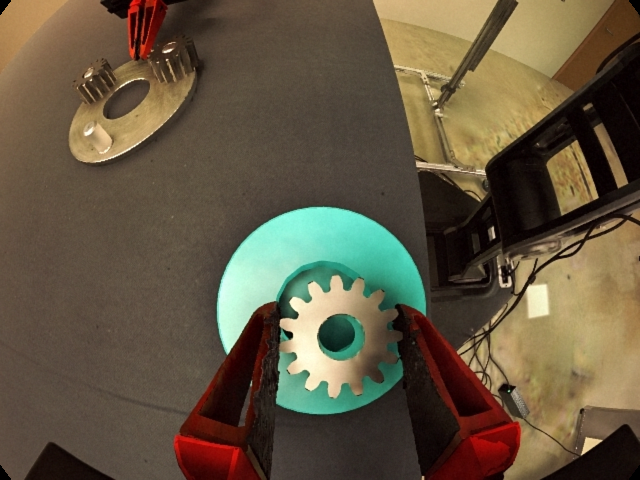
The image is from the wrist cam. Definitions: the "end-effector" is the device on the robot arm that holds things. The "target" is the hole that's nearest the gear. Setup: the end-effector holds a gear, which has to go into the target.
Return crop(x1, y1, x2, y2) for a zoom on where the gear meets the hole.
crop(210, 230, 460, 480)
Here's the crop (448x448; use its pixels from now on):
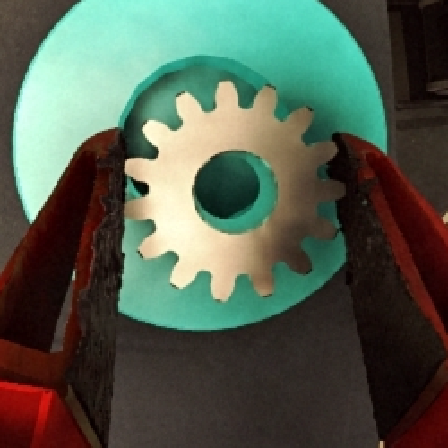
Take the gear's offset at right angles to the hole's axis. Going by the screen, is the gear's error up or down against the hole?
The error is down on the screen.
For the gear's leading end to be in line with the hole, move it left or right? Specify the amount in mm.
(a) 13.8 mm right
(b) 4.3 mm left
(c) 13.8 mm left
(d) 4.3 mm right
b
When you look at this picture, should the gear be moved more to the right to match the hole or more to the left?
left
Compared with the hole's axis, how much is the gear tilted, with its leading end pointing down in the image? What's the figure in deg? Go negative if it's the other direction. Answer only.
+1
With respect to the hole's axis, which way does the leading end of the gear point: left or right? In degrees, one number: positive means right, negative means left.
+5
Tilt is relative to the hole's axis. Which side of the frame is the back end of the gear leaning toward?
Left
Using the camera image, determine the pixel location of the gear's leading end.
(227, 187)
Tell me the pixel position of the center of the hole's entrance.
(206, 142)
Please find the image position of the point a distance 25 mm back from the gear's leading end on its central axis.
(235, 192)
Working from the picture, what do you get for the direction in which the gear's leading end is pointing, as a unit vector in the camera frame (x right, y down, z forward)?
[0.00, 0.31, 0.95]
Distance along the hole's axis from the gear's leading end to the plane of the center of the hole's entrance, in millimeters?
Can't tell exactly when looking along the axis: about 0 to 12 mm. A look from the side would help.
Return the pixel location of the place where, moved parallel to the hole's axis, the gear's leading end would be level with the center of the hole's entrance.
(224, 185)
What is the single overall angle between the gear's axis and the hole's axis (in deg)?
5°
